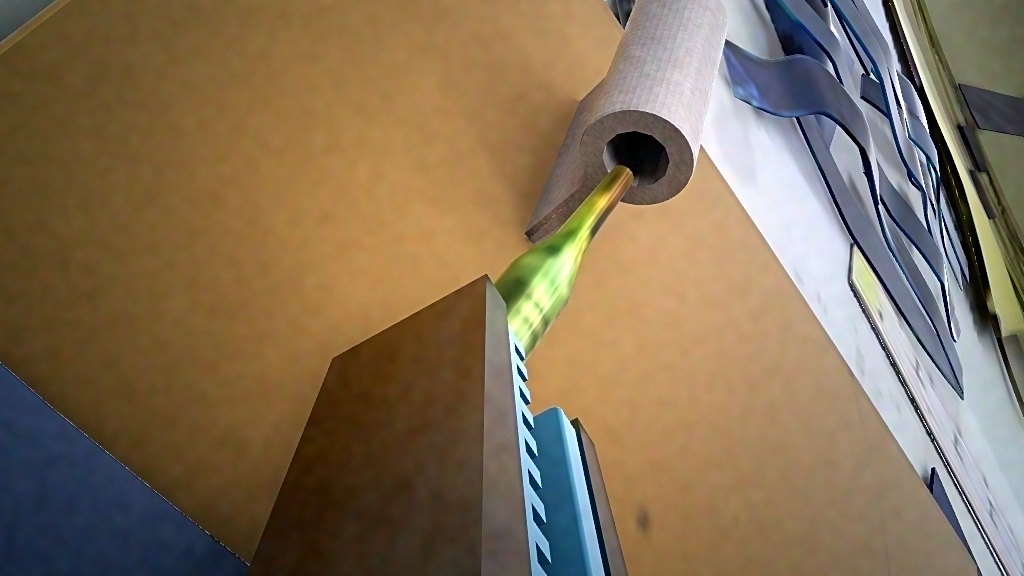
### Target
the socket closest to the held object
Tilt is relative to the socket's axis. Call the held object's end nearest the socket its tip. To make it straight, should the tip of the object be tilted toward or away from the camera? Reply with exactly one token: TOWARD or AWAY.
TOWARD
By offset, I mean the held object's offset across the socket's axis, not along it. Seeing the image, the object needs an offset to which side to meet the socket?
The right
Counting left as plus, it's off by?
1.0 mm
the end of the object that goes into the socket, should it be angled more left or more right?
left
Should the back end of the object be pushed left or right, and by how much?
Right, 12°
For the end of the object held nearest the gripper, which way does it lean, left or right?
left
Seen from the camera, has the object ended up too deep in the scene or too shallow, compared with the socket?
Too deep
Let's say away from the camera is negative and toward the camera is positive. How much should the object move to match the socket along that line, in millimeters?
+1.3 mm
